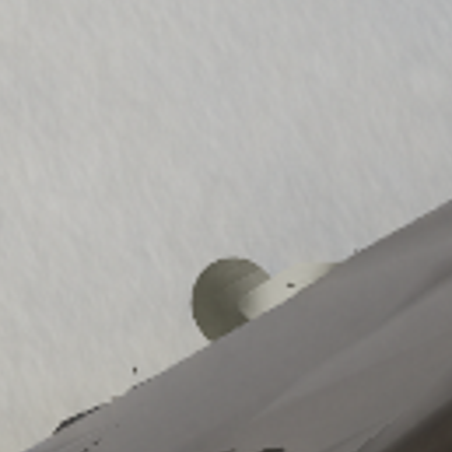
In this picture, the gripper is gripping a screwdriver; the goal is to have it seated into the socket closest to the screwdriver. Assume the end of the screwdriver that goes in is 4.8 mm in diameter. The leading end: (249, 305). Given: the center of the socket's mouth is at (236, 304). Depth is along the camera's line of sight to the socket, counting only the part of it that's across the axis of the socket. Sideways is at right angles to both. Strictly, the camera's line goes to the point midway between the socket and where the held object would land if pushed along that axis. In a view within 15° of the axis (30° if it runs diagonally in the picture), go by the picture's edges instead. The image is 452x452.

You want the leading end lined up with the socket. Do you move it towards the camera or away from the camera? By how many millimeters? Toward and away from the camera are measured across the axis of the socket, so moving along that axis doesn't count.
0.0 mm
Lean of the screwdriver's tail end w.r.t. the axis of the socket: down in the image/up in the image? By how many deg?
Hard to tell from this view: probably between 2° down and 30° down. I'd look again from closer, or from another side.
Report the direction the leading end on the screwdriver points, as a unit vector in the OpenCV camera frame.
[-0.37, -0.01, 0.93]
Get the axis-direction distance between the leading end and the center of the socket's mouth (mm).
1.8 mm
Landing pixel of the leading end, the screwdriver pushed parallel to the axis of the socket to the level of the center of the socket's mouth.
(239, 310)
